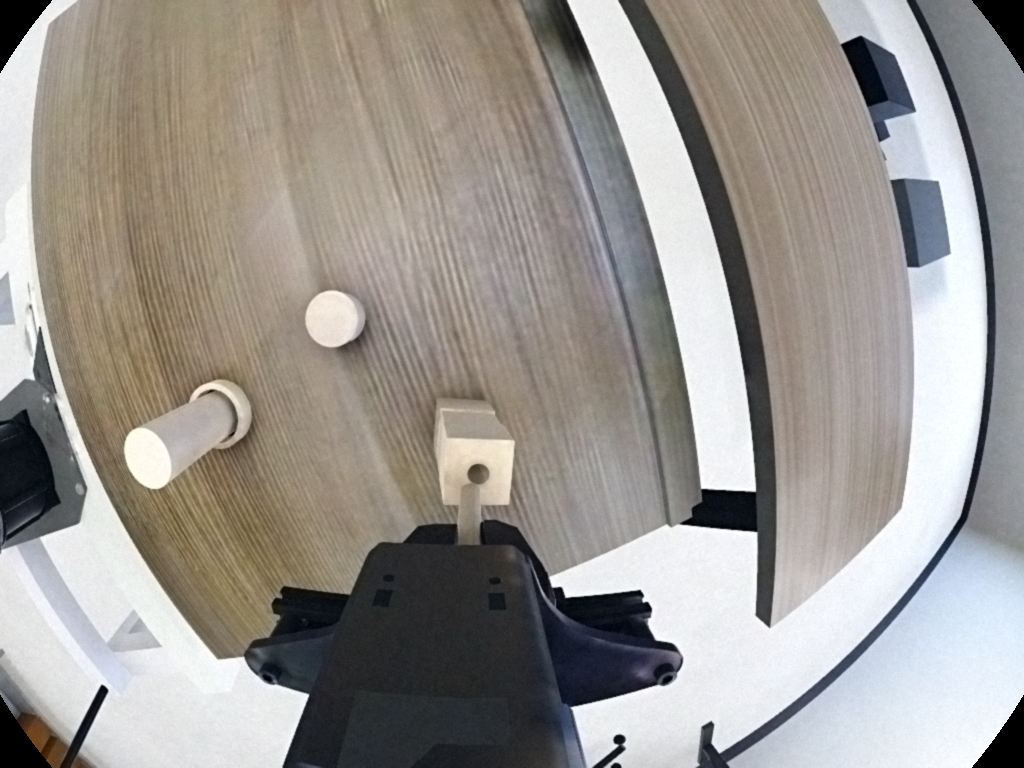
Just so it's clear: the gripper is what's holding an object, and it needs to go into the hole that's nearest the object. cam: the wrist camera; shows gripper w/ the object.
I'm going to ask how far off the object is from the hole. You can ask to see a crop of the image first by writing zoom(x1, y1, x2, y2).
zoom(430, 440, 530, 540)
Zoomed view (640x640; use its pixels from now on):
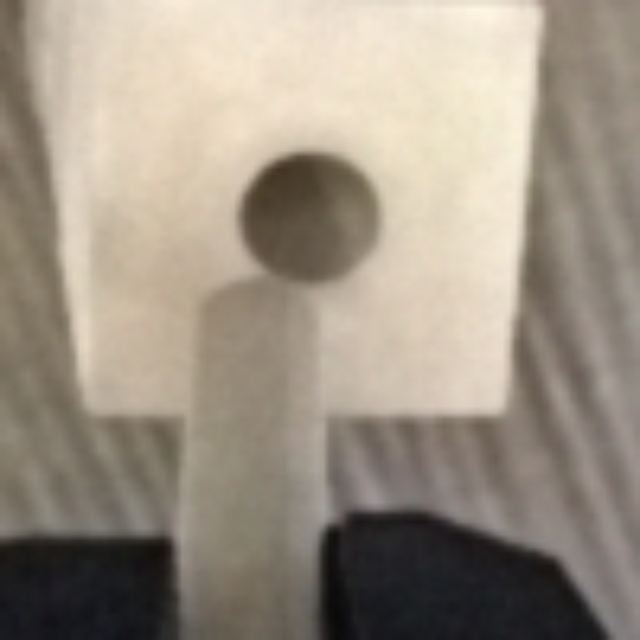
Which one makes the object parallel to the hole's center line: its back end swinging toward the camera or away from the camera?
Toward
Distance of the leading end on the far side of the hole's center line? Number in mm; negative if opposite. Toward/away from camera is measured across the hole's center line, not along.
5.1
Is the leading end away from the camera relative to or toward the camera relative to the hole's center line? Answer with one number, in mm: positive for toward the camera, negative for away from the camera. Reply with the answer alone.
-5.1
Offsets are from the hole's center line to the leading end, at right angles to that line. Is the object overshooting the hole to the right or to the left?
left
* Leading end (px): (257, 332)
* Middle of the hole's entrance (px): (309, 220)
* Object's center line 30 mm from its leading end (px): (252, 597)
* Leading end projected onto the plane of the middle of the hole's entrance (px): (251, 314)
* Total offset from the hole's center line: 7.7 mm
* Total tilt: 10°
